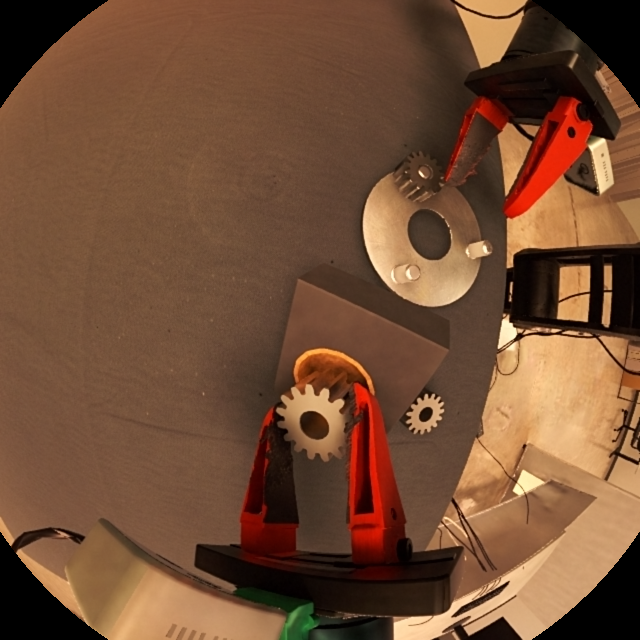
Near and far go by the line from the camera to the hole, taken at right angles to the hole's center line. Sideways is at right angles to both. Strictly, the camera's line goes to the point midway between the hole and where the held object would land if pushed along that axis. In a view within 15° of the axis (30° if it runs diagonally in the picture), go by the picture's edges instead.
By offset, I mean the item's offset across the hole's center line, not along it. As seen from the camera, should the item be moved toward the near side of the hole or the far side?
near

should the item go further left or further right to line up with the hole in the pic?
further left

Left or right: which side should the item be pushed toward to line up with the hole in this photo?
left

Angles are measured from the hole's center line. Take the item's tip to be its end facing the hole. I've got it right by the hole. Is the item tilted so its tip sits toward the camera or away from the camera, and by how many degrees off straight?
Tip away from the camera, 18°

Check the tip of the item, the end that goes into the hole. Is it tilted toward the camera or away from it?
Away from it
